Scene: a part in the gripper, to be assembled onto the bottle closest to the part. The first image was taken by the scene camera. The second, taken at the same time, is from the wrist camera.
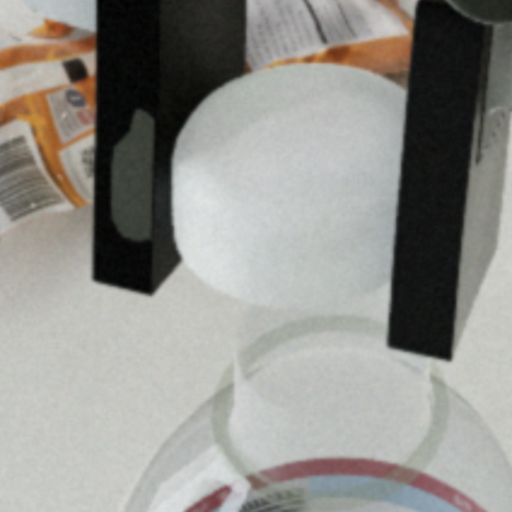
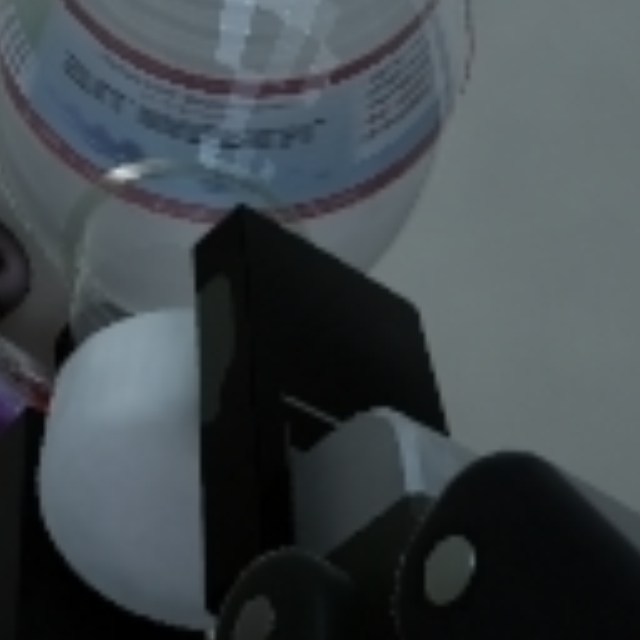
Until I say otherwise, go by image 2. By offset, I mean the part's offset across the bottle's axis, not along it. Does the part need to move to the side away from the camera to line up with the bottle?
Yes
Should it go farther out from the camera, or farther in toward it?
Farther out from the camera, 2.9 mm.
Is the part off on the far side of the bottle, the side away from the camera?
No
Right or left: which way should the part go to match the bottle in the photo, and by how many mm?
Left, 3.4 mm
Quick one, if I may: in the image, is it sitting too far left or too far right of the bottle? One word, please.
right
